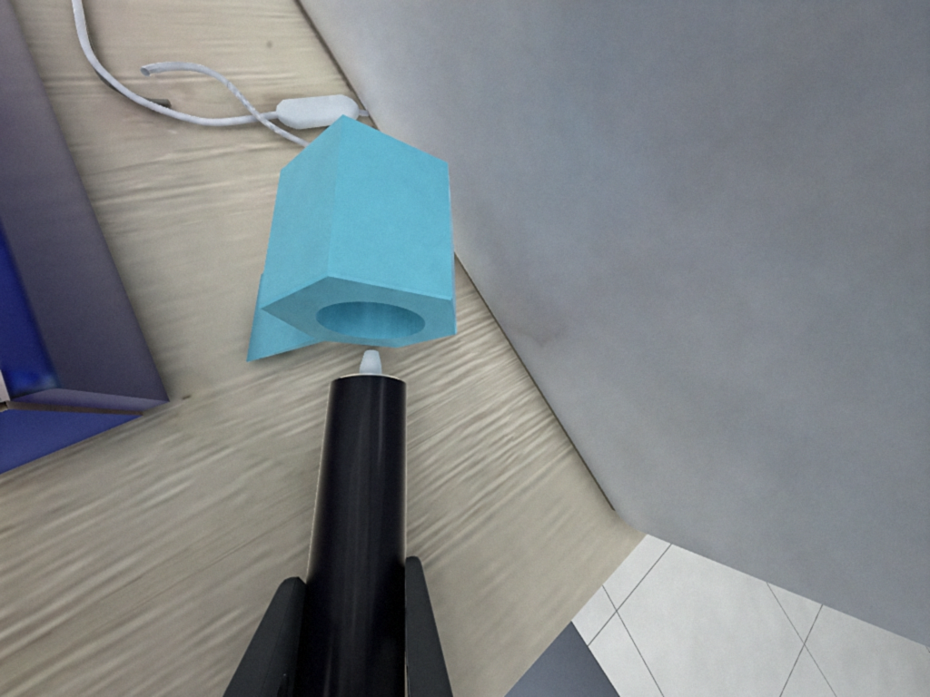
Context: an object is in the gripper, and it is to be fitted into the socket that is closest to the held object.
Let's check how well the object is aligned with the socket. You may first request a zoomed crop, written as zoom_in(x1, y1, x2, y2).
zoom_in(50, 157, 590, 697)
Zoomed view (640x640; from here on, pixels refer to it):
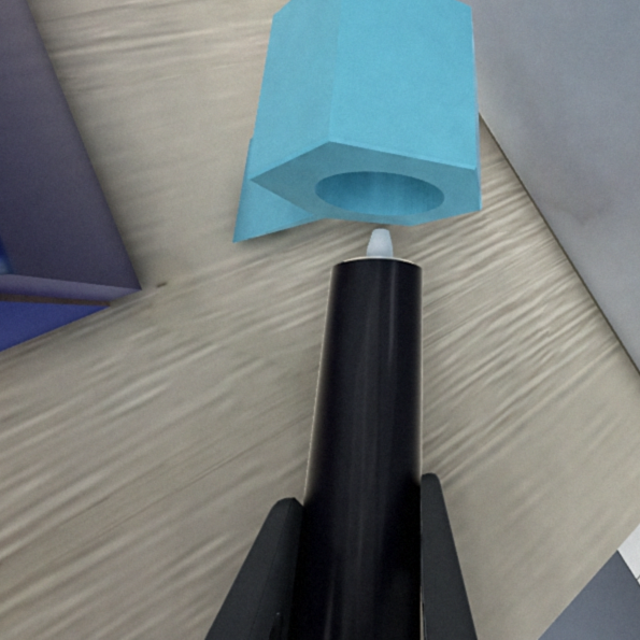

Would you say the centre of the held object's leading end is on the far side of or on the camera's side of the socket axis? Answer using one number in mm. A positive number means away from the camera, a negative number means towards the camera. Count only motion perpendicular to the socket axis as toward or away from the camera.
20.1

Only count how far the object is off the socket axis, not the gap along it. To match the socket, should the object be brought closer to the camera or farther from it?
Closer

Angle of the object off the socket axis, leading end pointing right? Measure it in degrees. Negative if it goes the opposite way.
0.6

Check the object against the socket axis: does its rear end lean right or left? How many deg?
0.6 degrees left

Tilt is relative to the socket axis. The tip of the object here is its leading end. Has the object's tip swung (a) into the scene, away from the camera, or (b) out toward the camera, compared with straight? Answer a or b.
a

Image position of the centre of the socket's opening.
[383, 197]

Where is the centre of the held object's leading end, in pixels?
[381, 231]

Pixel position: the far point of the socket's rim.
[382, 215]

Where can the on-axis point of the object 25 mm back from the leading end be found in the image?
[375, 320]

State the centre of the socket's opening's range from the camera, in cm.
8.2 cm

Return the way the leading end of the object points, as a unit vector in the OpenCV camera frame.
[-0.08, -0.92, 0.39]

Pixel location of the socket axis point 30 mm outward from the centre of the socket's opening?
[377, 330]

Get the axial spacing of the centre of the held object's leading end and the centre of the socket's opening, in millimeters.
3.2

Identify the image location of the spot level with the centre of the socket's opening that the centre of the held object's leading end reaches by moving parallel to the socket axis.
[381, 220]

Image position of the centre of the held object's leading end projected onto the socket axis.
[382, 210]

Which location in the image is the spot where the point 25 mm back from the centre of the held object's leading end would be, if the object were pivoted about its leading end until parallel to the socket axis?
[377, 321]
